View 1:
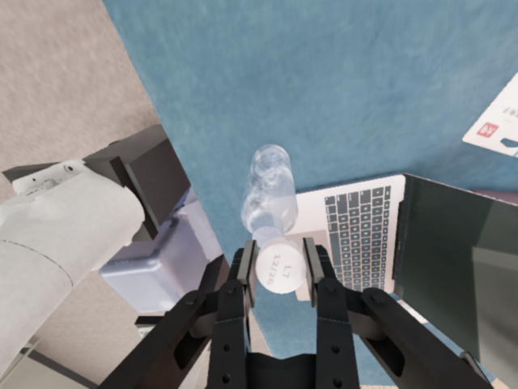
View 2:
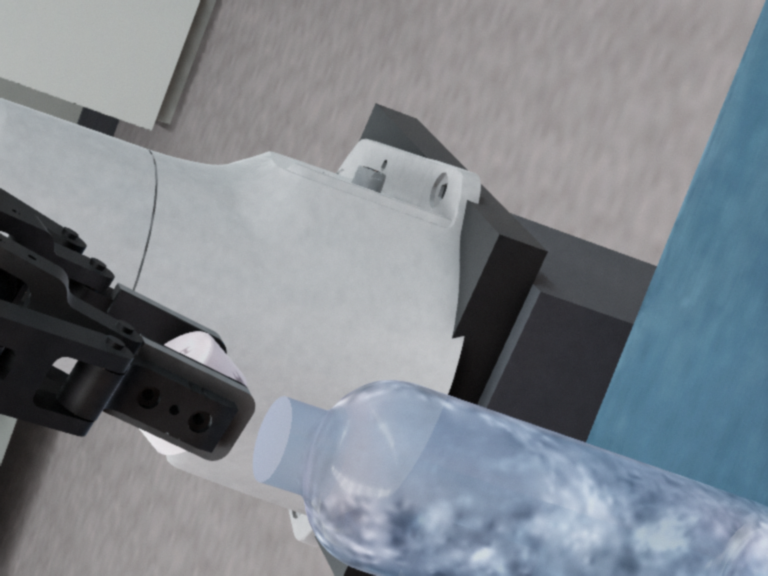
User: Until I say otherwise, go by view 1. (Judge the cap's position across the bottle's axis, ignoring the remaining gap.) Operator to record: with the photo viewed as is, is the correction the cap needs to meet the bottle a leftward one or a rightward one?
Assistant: Leftward
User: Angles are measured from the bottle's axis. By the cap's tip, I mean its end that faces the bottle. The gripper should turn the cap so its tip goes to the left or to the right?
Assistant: So the tip goes to the left.
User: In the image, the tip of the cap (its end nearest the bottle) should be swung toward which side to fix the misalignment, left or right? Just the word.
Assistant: left
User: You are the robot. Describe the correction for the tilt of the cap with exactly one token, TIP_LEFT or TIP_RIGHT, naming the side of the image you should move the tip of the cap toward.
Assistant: TIP_LEFT
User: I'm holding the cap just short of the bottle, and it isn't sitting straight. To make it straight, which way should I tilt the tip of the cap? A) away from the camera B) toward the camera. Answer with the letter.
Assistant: B
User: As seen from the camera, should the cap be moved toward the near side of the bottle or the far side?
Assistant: far
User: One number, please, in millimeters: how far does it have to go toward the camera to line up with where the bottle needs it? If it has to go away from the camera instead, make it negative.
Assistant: -5.9 mm
